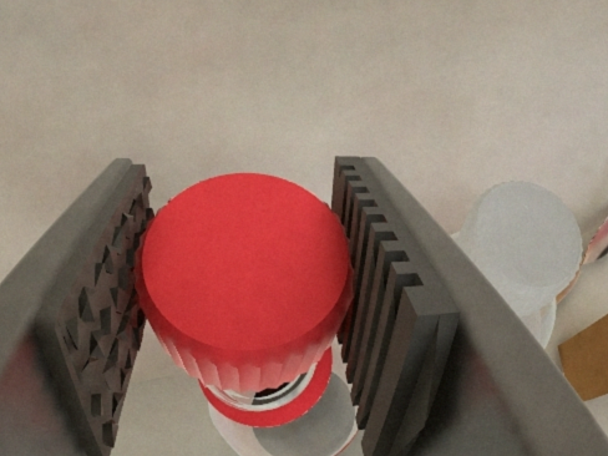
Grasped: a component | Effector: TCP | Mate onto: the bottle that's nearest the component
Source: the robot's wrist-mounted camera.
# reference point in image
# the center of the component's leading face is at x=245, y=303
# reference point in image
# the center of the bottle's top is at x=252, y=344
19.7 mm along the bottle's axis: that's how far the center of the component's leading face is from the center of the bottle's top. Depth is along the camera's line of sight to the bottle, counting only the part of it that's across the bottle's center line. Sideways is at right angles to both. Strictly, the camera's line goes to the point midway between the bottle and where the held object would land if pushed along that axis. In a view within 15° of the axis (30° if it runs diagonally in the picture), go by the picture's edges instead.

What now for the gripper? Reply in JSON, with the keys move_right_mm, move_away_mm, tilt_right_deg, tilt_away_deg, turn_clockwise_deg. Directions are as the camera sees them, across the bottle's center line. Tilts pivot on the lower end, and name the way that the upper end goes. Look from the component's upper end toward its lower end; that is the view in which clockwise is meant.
{"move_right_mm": -2.9, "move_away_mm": -0.5, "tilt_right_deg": -11, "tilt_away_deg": 1, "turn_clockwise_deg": 0}

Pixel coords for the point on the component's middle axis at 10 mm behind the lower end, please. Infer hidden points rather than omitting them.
x=245, y=273

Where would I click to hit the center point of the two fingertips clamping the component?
x=245, y=225

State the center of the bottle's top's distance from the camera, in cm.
9.0 cm

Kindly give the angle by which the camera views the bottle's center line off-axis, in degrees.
17.1°

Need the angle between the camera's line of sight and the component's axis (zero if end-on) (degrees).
24.5°

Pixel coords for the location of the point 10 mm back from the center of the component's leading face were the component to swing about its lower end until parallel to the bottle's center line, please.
x=233, y=279

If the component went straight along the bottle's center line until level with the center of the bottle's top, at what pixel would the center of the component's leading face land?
x=263, y=334

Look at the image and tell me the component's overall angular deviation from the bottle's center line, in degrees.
11.2°
